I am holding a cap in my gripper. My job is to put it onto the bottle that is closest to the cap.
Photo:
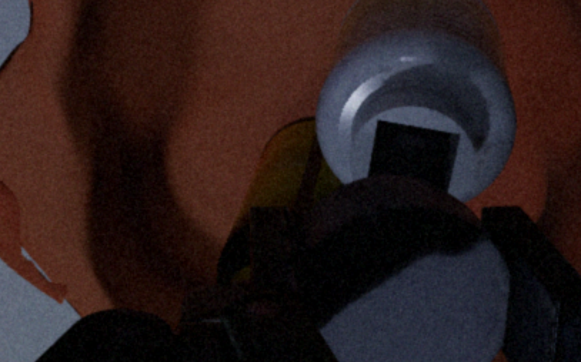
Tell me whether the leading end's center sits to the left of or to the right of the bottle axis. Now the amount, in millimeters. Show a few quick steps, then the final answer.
Leading end at (383, 263), bottle at (411, 163)
Gap along the axis ≈ 63.3 mm
Pushed straight on, it lands at (396, 127)
Its miss has a component of 17.6 px to the left
Scale that way ≈ 3.96 px/mm
Offset = 17.6 / 3.96 = 4.4 mm
So: left, 4.4 mm
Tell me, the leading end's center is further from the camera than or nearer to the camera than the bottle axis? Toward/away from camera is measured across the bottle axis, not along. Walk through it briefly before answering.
Leading end at (383, 263), bottle at (411, 163)
Gap along the axis ≈ 63.3 mm
Pushed straight on, it lands at (396, 127)
Its miss has a component of 34.1 px nearer to the camera
Scale that way ≈ 3.5 px/mm
Offset = 34.1 / 3.5 = 9.7 mm
So: nearer
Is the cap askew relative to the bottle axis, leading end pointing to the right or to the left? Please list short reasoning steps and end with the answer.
Leading end at (383, 263)
10 mm back along its center line: (394, 291)
If it were straight, that would be at (381, 293)
The difference has a component of 12.7 px to the right
At about 5.68 px/mm, that's 12.7 / 5.68 = 2.2 mm
Its tail end leans asin(2.2 / 10) = 13° that way, so its leading end points to the left
So: left
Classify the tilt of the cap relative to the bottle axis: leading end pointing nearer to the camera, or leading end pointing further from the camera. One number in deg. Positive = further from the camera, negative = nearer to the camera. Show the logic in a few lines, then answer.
Leading end at (383, 263)
10 mm back along its center line: (394, 291)
If it were straight, that would be at (381, 293)
The difference has a component of 3.2 px nearer to the camera
At about 4.7 px/mm, that's 3.2 / 4.7 = 0.7 mm
Its tail end leans asin(0.7 / 10) = 4° that way, so its leading end points further from the camera
So: 4
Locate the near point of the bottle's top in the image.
(415, 105)
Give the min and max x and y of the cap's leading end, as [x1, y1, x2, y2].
[288, 175, 479, 345]
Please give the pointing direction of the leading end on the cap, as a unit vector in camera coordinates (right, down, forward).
[-0.01, -0.29, 0.96]
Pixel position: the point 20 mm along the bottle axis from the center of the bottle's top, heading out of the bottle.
(409, 200)
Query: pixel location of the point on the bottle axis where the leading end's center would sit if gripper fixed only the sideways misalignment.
(404, 308)
